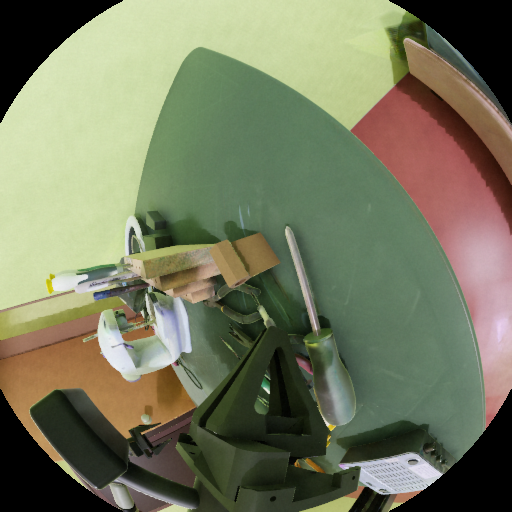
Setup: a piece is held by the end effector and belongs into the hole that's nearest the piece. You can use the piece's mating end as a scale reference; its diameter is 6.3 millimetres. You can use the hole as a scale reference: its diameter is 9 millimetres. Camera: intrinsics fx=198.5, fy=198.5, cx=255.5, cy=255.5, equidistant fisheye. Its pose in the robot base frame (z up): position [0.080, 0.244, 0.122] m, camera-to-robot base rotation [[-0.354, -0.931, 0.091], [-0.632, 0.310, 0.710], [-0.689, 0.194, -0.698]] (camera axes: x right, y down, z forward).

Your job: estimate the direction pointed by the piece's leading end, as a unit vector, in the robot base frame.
[0.96, 0.26, -0.03]
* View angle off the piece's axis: 81 degrees
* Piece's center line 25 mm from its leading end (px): [268, 322]
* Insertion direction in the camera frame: [-0.52, -0.81, 0.29]
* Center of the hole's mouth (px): [240, 282]

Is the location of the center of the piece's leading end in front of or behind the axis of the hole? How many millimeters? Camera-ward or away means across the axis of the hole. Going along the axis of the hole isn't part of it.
Hard to tell from this view: somewhere between 7.0 mm in front and 8.0 mm behind. A closer look or another angle would help.
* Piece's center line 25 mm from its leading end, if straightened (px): [269, 322]
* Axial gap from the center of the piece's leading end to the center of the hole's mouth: 9.5 mm

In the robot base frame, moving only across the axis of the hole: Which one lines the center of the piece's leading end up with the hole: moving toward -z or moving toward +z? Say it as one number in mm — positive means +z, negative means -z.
5.0

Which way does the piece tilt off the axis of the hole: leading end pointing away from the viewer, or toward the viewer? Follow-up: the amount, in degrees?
0 degrees
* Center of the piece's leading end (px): [251, 292]
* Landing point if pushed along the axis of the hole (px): [244, 281]

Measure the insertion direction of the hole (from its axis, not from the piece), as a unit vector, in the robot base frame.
[0.96, 0.28, 0.00]

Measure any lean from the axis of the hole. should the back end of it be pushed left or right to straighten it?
right
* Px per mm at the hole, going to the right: 1.4
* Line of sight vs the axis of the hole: 78 degrees
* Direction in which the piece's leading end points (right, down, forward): [-0.49, -0.82, 0.29]
